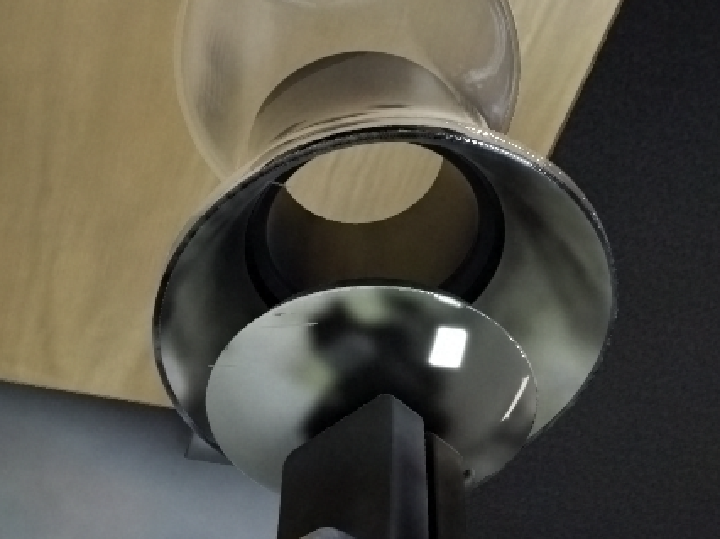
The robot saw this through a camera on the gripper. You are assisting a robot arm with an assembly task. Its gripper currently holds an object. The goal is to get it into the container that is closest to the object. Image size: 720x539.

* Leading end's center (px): [374, 376]
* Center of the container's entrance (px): [394, 333]
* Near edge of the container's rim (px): [366, 141]
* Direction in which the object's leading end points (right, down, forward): [-0.06, -0.61, 0.79]
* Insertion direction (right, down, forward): [-0.16, -0.54, 0.82]
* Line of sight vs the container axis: 40°
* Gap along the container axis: 17.7 mm
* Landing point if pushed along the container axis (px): [364, 307]
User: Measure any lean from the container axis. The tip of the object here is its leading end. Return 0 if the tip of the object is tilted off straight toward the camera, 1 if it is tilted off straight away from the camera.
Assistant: 0
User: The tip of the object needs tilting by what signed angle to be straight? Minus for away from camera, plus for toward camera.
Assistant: -4°
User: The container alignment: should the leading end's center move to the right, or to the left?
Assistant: Right
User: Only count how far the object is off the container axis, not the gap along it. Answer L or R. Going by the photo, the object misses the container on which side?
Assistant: L
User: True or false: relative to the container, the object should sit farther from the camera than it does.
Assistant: True
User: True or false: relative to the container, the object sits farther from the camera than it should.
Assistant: False
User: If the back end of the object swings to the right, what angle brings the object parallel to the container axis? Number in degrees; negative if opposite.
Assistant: +6
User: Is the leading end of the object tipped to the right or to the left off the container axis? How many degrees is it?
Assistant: 6° right
